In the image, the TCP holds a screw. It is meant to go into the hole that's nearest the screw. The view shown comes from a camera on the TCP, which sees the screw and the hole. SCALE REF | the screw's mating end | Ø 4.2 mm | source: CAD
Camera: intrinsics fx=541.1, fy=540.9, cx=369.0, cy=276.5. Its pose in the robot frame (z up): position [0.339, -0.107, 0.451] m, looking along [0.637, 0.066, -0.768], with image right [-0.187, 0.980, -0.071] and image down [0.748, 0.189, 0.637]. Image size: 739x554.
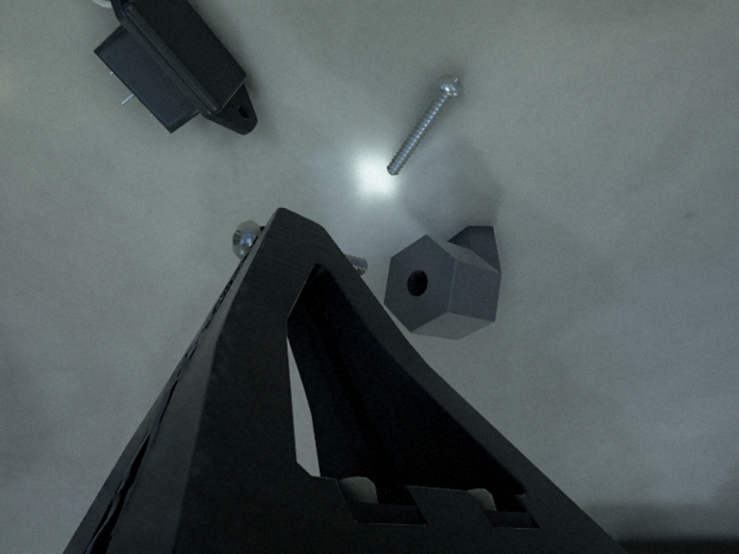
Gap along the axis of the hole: 2.80 cm
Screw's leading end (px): (364, 267)
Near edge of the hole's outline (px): (427, 285)
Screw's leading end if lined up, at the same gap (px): (342, 264)
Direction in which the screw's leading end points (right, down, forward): [0.71, 0.15, 0.68]
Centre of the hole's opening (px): (417, 283)
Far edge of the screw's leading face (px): (358, 266)
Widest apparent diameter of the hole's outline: 27 px
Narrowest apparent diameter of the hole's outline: 20 px
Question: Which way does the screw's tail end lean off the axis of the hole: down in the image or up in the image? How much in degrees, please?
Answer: 1 deg down
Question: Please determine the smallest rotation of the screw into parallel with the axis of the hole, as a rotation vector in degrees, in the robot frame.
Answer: [1, -1, 0]
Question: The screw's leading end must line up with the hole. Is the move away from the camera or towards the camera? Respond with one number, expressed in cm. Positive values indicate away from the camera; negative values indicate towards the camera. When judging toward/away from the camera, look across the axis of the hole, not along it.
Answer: 0.79
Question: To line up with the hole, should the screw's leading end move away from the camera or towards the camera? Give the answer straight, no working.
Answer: Away
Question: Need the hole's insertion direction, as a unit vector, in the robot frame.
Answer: [0.43, 0.77, -0.47]
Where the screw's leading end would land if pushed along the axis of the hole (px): (439, 286)
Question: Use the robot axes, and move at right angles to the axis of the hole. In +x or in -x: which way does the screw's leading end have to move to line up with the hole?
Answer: +x
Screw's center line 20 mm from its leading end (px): (295, 251)
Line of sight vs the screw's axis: 48 deg
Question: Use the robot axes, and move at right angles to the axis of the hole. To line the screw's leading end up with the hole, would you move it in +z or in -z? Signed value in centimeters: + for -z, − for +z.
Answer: 0.46
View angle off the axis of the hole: 42 deg
